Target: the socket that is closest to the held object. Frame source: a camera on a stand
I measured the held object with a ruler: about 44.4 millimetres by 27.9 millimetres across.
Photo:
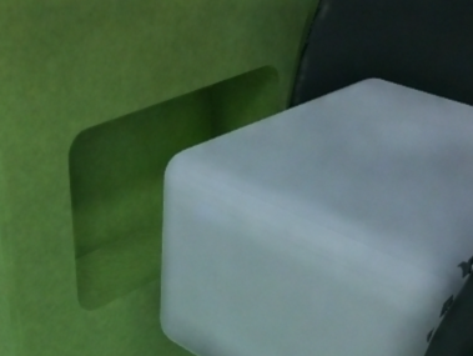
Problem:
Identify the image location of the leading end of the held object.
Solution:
(261, 199)
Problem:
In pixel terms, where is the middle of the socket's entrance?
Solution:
(182, 185)
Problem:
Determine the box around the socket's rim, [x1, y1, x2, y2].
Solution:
[66, 60, 280, 317]
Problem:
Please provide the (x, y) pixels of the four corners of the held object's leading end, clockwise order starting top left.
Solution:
(156, 154), (364, 74), (338, 232), (152, 331)
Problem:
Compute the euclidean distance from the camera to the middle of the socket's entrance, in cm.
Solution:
14.5 cm
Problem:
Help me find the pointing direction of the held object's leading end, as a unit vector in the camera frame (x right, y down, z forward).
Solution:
[-0.67, -0.44, 0.60]
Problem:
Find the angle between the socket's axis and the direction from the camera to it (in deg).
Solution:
51°
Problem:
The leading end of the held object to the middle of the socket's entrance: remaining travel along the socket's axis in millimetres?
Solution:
17.4 mm
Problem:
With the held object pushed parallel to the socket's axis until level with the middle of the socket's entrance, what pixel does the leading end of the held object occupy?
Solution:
(174, 167)
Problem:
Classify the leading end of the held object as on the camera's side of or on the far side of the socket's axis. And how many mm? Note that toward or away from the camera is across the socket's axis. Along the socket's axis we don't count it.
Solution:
camera's side, 3.4 mm
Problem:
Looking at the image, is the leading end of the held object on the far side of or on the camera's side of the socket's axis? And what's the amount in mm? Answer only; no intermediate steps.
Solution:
camera's side, 3.4 mm
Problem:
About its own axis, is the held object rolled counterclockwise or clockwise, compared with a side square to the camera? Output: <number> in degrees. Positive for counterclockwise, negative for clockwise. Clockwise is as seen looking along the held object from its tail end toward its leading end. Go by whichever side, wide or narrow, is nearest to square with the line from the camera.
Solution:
32
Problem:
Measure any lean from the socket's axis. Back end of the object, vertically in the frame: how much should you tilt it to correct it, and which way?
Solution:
2°, up
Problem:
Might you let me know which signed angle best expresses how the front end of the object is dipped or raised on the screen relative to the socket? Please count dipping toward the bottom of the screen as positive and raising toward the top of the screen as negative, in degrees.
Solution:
-2°
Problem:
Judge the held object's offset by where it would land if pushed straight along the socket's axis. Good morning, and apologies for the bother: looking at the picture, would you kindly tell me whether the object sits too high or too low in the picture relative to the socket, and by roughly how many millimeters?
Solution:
Too high, by 2.2 mm
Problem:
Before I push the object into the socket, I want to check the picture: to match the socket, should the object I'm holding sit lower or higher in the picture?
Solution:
lower
